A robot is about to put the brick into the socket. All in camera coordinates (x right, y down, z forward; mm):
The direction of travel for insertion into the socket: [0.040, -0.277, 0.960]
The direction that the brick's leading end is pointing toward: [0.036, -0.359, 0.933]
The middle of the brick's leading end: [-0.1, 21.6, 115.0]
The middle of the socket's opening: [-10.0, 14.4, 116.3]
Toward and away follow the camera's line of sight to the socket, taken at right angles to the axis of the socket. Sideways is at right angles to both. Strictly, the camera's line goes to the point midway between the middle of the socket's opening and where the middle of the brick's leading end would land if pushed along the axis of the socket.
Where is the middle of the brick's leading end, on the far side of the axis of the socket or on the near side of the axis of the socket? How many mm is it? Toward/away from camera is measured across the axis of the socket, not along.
far side, 5 mm
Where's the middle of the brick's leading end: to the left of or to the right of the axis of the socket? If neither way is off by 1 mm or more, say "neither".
right
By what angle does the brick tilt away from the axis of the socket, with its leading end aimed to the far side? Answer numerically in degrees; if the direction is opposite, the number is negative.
-4.8
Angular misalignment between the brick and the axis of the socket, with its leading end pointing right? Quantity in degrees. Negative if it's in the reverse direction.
-1.1
